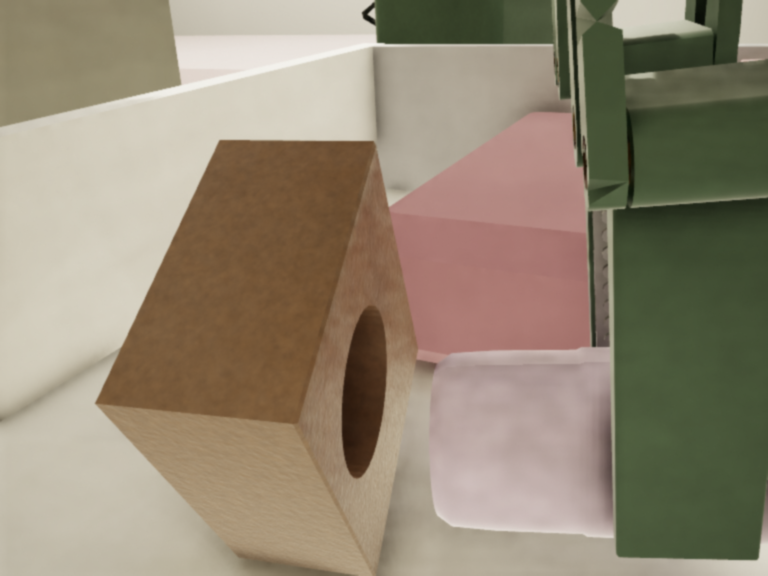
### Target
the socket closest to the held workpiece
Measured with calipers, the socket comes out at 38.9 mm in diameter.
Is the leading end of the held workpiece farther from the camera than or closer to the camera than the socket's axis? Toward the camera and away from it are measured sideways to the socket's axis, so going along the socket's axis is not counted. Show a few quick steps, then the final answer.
Leading end at (439,437), socket at (366,390)
Gap along the axis ≈ 17.8 mm
Pushed straight in, it lands at (359,429)
Its miss has a component of 3.3 px closer to the camera
Scale that way ≈ 1.1 px/mm
Offset = 3.3 / 1.1 = 3.0 mm
Final answer: Closer
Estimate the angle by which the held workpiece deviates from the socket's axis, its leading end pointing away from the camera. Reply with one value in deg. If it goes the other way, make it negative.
-1
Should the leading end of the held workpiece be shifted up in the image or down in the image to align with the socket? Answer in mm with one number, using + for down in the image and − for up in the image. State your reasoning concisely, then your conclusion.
Leading end at (439,437), socket at (366,390)
Gap along the axis ≈ 17.8 mm
Pushed straight in, it lands at (359,429)
Its miss has a component of 39.5 px down in the image
Scale that way ≈ 4.53 px/mm
Offset = 39.5 / 4.53 = 8.7 mm
Final answer: -8.7
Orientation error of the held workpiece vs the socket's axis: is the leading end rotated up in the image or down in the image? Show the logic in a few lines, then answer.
Leading end at (439,437)
30 mm back along its center line: (583,439)
If it were straight, that would be at (583,452)
The difference has a component of 12.6 px up in the image
At about 4.94 px/mm, that's 12.6 / 4.94 = 2.6 mm
Its tail end leans asin(2.6 / 30) = 5° that way, so its leading end points down in the image
Final answer: Down
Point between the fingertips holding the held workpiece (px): (661,457)
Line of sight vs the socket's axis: 76°
